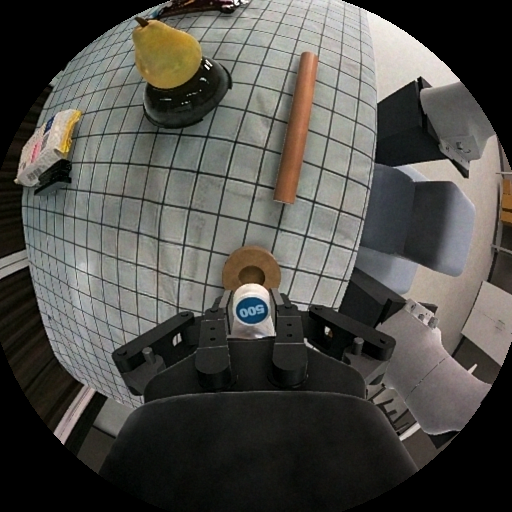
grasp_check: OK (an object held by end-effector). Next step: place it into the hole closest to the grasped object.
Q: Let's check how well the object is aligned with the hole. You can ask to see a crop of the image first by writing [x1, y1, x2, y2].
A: [190, 230, 310, 350]
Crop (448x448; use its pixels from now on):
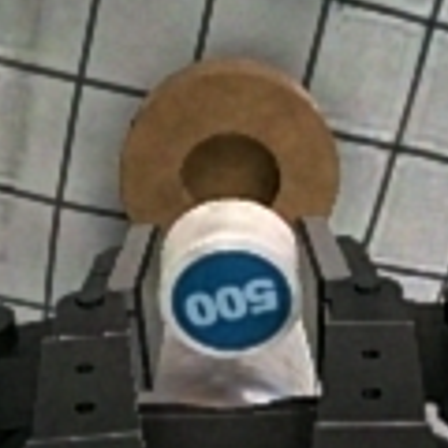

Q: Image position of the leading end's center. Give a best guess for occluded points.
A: [230, 262]

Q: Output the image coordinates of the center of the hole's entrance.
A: [230, 180]

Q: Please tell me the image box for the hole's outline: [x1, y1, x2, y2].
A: [178, 132, 280, 226]

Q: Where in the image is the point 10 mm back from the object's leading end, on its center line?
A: [230, 285]

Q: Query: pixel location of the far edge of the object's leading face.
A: [233, 319]

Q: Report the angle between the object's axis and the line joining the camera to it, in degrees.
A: 29

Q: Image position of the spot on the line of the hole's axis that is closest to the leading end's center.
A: [237, 293]

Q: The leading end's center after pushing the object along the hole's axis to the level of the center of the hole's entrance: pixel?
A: [224, 156]

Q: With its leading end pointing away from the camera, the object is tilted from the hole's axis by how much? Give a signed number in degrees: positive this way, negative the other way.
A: 0

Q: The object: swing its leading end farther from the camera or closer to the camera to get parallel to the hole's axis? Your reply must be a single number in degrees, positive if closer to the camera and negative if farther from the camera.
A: 0

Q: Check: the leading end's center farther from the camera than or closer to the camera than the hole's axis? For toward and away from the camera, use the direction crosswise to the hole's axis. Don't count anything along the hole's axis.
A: closer

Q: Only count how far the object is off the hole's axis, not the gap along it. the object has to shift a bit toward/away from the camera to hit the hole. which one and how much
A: away, 8.5 mm
